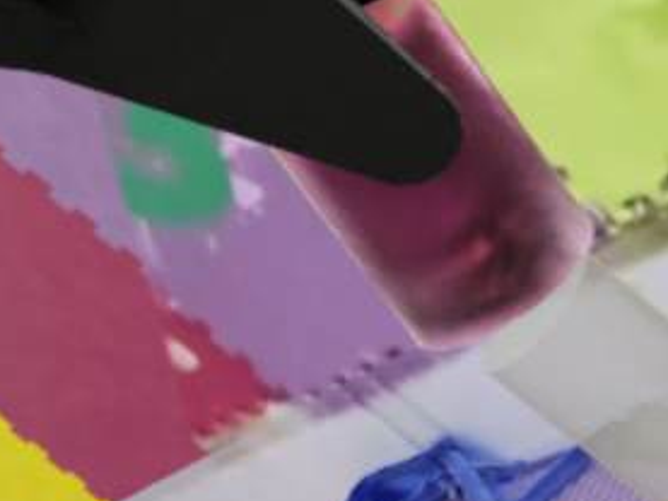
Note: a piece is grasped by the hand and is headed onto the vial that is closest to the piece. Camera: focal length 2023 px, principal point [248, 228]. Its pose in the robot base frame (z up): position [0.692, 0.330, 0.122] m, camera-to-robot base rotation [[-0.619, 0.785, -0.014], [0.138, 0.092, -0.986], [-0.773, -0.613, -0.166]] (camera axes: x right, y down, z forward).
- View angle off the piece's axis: 70 deg
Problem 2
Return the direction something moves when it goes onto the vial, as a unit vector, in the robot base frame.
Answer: [0.00, 0.00, -1.00]
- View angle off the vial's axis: 73 deg
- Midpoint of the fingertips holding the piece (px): [454, 131]
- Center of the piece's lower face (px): [503, 282]
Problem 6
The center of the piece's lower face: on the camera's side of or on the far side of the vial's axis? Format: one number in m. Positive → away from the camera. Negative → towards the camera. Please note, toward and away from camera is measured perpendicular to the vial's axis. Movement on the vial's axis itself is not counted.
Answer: 0.000
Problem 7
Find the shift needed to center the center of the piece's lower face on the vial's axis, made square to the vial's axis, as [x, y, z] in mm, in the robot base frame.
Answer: [0.2, 0.3, 0.0]
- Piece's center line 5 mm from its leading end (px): [468, 234]
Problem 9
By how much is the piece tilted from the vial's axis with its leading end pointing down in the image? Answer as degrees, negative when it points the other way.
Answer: 14
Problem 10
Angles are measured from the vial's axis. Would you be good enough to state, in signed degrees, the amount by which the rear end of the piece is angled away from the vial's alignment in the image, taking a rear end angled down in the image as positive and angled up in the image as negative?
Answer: -14°
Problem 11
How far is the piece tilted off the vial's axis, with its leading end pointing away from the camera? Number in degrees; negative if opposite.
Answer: 5
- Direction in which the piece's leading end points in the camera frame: [0.59, 0.77, 0.25]
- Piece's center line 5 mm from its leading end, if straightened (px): [456, 244]
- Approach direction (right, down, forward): [0.77, 0.61, 0.17]
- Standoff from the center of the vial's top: 0.003 m
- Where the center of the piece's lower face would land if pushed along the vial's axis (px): [533, 307]
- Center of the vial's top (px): [533, 309]
